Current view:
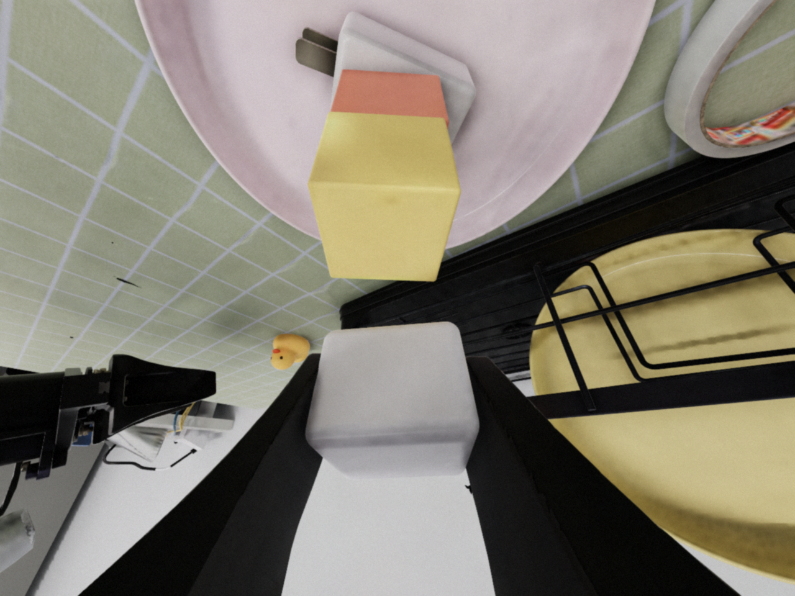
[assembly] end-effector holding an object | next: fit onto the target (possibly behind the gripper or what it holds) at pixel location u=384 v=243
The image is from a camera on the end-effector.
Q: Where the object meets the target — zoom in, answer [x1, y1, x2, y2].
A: [160, 130, 570, 540]
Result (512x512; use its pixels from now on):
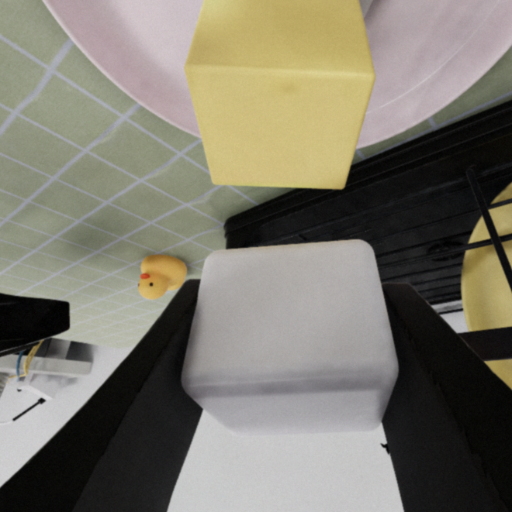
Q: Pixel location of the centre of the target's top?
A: [279, 142]
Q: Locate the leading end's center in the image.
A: [295, 284]
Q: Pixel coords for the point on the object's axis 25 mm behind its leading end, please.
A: [297, 405]
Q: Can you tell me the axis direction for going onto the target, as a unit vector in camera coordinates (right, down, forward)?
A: [0.00, -0.84, 0.55]
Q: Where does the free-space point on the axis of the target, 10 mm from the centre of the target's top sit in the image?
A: [278, 178]
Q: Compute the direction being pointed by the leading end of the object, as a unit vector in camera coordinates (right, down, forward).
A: [-0.02, -0.72, 0.69]
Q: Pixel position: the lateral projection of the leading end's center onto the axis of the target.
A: [276, 239]
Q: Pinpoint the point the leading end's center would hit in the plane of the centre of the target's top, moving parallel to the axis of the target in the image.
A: [294, 200]
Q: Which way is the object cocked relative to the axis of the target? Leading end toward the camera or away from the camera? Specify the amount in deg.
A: away, 11°
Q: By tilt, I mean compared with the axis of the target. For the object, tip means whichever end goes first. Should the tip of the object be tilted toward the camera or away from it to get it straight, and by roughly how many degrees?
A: Toward the camera, 11°
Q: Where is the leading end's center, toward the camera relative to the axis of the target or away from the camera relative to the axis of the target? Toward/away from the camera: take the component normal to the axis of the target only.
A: away
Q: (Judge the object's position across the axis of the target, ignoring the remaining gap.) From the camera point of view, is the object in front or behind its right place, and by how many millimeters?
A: Behind, 22.1 mm
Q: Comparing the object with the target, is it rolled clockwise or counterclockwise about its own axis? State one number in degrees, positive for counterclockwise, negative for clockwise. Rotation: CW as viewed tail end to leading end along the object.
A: 9
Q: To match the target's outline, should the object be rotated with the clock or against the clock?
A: with
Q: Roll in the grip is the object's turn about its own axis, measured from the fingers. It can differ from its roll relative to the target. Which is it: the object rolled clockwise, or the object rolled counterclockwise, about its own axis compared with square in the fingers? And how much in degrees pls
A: counterclockwise, 8°
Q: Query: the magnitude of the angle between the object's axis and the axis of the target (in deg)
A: 11°
